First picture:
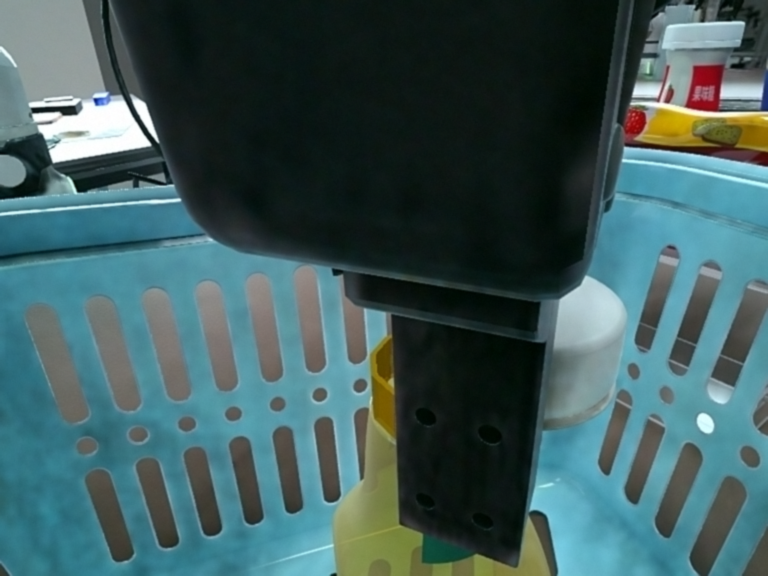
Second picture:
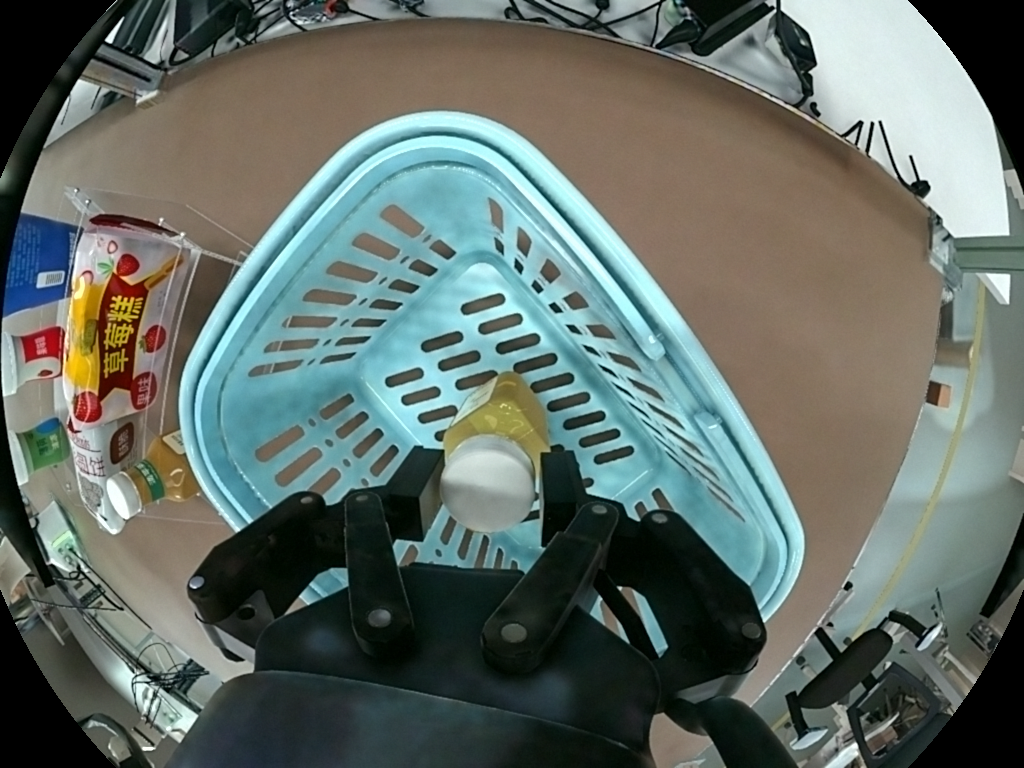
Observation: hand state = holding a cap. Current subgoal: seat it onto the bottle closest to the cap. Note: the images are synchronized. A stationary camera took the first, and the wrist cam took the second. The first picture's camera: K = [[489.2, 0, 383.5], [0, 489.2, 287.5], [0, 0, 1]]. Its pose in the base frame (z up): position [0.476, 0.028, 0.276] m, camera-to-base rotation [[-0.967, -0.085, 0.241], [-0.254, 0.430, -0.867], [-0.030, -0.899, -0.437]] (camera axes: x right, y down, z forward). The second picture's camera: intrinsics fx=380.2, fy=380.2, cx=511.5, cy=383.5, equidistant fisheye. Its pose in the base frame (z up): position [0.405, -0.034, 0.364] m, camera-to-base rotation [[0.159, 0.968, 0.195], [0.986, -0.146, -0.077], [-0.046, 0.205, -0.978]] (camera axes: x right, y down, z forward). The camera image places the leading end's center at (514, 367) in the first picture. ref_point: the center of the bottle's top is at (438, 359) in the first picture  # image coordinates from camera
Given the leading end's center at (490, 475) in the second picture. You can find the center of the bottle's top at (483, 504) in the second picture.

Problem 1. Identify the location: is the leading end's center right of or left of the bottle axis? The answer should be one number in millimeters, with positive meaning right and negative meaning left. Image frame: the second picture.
0.1
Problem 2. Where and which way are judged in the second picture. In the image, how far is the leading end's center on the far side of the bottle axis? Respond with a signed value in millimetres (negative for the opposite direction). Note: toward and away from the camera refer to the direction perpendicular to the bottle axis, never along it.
-18.3
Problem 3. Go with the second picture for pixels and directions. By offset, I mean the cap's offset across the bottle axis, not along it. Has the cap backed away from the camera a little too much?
No
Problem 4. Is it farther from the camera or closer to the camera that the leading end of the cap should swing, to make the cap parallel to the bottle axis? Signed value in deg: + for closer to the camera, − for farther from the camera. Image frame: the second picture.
0
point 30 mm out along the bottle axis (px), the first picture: (441, 240)
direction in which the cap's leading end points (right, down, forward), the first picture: [0.04, 0.90, 0.44]
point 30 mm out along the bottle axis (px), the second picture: (475, 541)
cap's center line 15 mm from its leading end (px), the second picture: (487, 491)
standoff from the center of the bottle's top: 5.0 mm
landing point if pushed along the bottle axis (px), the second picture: (491, 470)
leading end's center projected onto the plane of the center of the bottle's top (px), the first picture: (512, 387)
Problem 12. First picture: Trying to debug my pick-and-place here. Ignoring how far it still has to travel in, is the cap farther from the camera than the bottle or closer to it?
Closer
